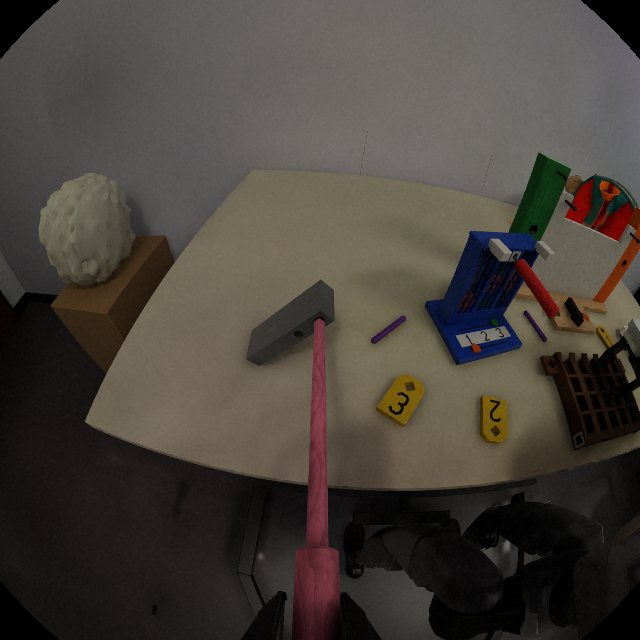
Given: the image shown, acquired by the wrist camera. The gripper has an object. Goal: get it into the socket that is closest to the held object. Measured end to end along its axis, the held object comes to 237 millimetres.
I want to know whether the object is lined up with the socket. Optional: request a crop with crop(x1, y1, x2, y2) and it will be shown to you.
crop(260, 290, 360, 390)
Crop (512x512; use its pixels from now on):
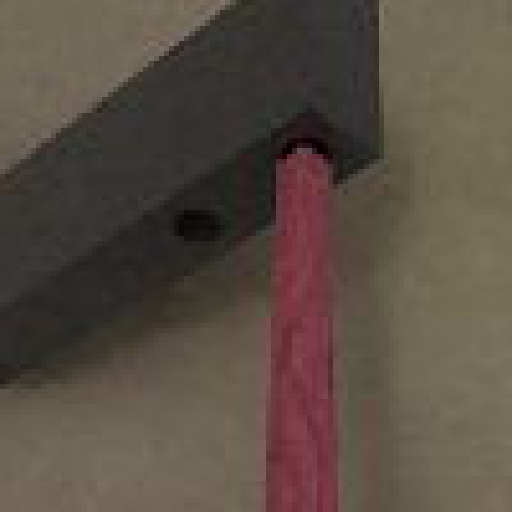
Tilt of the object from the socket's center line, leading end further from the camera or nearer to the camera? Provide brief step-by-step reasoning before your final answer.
If it were straight, the object would be seen about 48° from end-on
It's seen about 29° from end-on
Its tail end leans 48 - 29 = 19° nearer to the camera, so its leading end points further from the camera
Final answer: Further
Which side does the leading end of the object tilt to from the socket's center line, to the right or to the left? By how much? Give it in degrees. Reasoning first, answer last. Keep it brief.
Leading end at [304, 153]
50 mm back along its center line: [302, 314]
If it were straight, that would be at [299, 391]
The difference has a component of 1.6 px to the right
At about 6.52 px/mm, that's 1.6 / 6.52 = 0.2 mm
Its tail end leans asin(0.2 / 50) = 0° that way
Final answer: 0°
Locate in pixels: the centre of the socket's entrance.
[307, 157]
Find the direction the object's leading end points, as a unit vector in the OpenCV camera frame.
[0.00, -0.48, 0.88]
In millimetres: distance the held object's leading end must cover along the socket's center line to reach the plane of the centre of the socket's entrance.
1.1 mm
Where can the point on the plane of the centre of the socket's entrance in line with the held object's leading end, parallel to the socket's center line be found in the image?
[304, 149]
